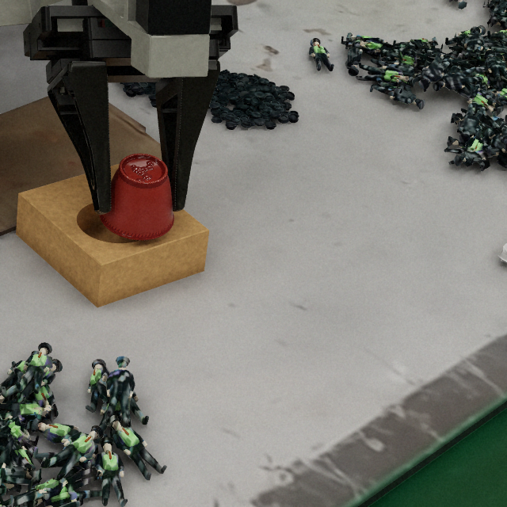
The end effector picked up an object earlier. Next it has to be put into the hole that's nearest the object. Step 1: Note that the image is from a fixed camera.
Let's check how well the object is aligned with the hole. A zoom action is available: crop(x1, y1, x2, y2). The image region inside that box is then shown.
crop(10, 100, 210, 300)
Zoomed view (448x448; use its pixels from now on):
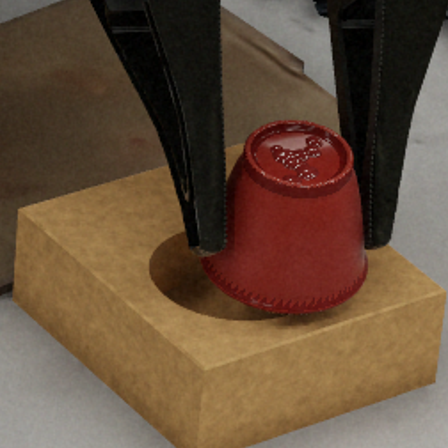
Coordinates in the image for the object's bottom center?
(283, 261)
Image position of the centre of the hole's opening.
(236, 272)
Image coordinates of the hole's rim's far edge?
(241, 225)
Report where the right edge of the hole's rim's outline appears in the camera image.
(323, 280)
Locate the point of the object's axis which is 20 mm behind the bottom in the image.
(293, 193)
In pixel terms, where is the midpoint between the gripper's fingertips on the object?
(292, 250)
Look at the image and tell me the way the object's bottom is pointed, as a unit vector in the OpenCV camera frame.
[-0.15, 0.76, 0.63]
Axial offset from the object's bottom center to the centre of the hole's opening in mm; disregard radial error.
5.4 mm
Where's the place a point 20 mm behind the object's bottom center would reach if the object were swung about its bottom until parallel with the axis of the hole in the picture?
(291, 187)
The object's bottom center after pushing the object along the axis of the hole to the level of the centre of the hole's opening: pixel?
(281, 280)
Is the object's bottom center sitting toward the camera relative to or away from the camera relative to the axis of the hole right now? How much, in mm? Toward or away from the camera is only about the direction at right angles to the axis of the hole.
1.7 mm toward
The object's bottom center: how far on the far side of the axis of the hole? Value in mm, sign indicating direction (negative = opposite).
-1.7
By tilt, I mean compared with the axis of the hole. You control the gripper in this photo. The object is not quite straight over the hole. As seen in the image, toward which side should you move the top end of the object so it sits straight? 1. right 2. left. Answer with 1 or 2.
2
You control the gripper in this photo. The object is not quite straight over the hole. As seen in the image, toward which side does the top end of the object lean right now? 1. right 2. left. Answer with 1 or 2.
1
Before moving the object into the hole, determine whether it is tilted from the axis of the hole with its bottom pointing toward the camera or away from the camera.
Away
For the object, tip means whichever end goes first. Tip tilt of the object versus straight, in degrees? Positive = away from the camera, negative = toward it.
+6°
